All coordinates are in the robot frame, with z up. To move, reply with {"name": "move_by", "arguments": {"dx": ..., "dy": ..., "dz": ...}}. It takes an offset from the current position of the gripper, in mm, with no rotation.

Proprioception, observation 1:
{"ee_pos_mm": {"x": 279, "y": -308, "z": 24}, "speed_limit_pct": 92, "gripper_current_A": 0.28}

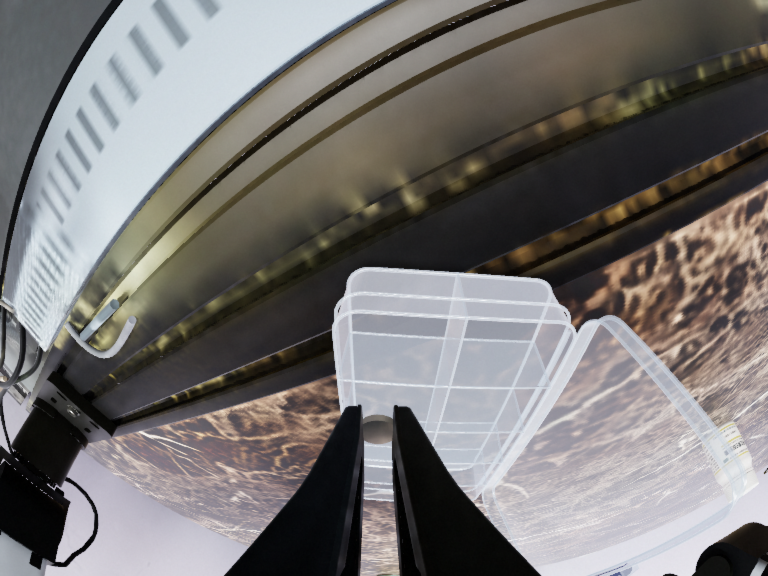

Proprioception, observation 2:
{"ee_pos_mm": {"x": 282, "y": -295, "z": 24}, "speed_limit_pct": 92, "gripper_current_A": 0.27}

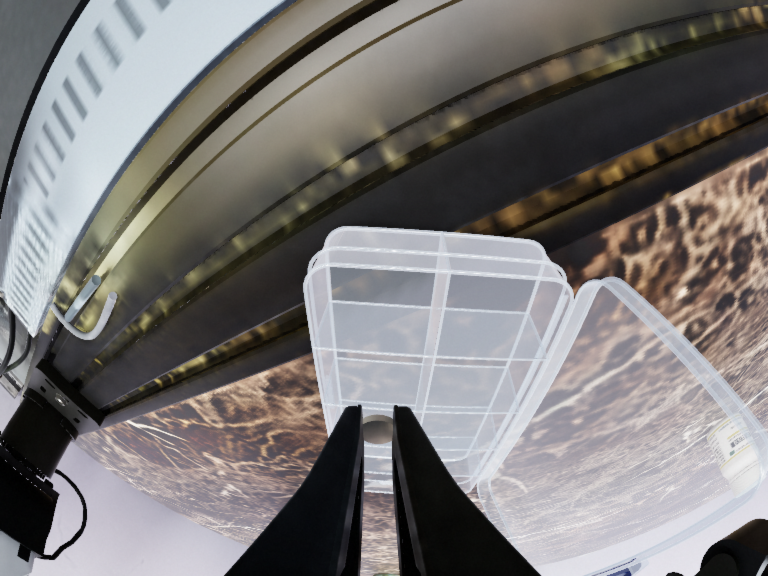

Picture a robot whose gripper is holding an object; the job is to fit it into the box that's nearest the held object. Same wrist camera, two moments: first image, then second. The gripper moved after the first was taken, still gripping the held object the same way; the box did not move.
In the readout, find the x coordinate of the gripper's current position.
282
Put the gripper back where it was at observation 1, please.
{"name": "move_by", "arguments": {"dx": -3, "dy": -13, "dz": 0}}
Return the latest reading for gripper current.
0.27 A
